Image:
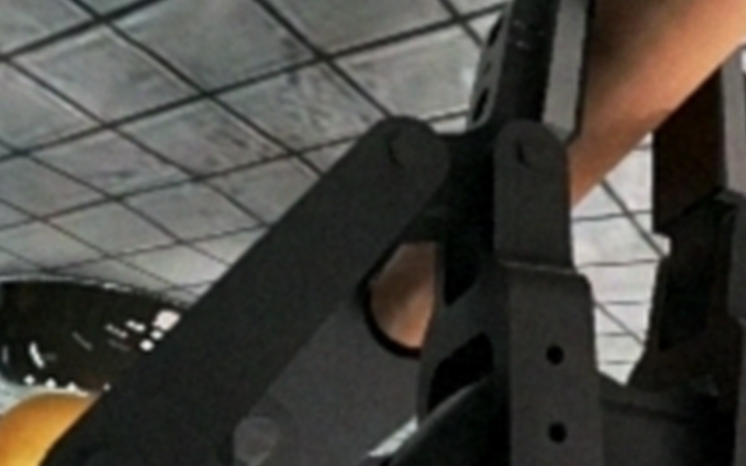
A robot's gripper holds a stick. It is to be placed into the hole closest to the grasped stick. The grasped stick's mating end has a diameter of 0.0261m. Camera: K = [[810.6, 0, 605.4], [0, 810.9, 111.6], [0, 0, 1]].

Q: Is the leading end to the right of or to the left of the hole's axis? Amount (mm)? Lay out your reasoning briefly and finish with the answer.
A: Leading end at (414, 303), hole at (413, 307)
Gap along the axis ≈ 3.0 mm
Pushed straight in, it lands at (411, 306)
Its miss has a component of 2.7 px to the left
Scale that way ≈ 3.35 px/mm
Offset = 2.7 / 3.35 = 0.8 mm
So: 0.8 mm left
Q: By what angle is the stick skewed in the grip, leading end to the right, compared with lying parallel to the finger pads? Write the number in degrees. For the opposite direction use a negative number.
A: 0
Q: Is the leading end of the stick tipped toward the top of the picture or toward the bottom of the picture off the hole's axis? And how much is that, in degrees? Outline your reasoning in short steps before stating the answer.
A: Leading end at (414, 303)
50 mm back along its center line: (484, 225)
If it were straight, that would be at (482, 241)
The difference has a component of 16.6 px toward the top of the picture
At about 3.74 px/mm, that's 16.6 / 3.74 = 4.4 mm
Its back end leans asin(4.4 / 50) = 5° that way, so its leading end points toward the bottom of the picture
So: 5° down
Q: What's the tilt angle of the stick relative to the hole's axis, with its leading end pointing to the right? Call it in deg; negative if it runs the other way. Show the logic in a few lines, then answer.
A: Leading end at (414, 303)
50 mm back along its center line: (484, 225)
If it were straight, that would be at (482, 241)
The difference has a component of 0.1 px to the right
At about 3.86 px/mm, that's 0.1 / 3.86 = 0.0 mm
Its back end leans asin(0.0 / 50) = 0° that way
So: 0
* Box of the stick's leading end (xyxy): [370, 261, 457, 347]
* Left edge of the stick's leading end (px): (370, 295)
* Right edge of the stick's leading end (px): (456, 311)
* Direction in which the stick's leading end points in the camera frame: [-0.50, 0.55, 0.67]
